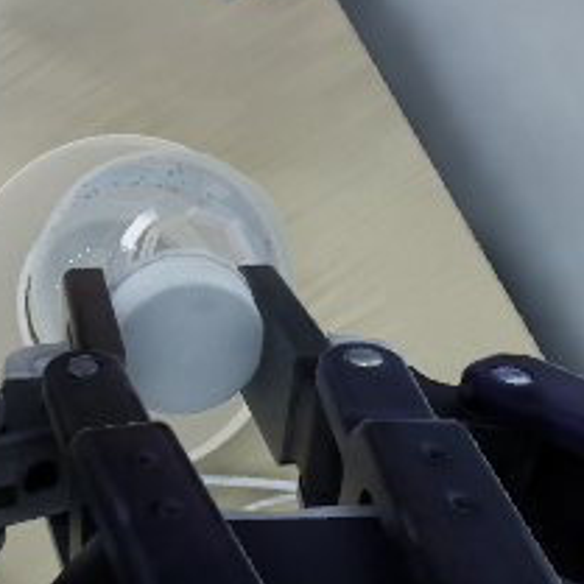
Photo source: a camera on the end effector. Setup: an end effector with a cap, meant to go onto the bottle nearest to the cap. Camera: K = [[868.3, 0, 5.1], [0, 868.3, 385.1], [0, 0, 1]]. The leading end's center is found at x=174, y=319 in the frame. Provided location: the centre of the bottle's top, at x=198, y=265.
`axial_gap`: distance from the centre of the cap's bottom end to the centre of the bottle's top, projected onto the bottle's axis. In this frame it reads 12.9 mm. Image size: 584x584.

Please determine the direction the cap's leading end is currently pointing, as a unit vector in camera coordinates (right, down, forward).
[-0.02, -0.53, 0.85]

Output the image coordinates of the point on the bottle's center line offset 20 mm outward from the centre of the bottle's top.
x=222, y=257

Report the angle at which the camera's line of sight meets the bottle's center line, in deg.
12°

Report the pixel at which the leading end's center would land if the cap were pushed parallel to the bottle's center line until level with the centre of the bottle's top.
x=162, y=320

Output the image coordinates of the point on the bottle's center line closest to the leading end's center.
x=213, y=260

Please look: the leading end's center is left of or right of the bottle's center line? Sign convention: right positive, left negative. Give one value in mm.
-7

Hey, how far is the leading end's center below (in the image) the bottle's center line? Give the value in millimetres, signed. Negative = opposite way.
11

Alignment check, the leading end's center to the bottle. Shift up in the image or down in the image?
up

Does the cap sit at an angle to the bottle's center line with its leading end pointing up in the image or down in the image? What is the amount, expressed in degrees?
up, 28°

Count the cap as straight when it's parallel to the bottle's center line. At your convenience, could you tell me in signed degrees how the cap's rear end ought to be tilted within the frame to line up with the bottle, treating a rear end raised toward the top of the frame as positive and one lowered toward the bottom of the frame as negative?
+28°

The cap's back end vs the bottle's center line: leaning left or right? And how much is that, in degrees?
right, 2°
